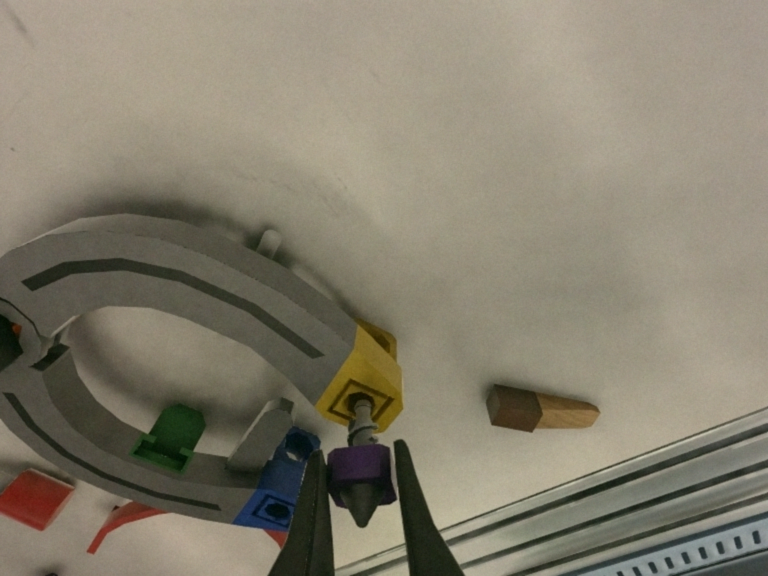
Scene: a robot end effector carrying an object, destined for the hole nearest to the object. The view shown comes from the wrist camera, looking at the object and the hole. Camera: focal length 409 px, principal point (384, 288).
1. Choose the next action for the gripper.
Swing the object's back end 4° to the left and 10° nearer to the camera, pivoting on its leading end. Move the object 3.7 mm further from the camera. Then push it straight in.
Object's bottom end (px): (363, 402)
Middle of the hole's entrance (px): (359, 405)
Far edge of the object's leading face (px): (362, 407)
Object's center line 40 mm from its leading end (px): (362, 513)
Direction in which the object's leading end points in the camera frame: [-0.03, -0.64, 0.77]
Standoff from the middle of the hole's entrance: 2.3 mm
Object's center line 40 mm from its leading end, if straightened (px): (353, 500)
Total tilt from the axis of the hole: 11°
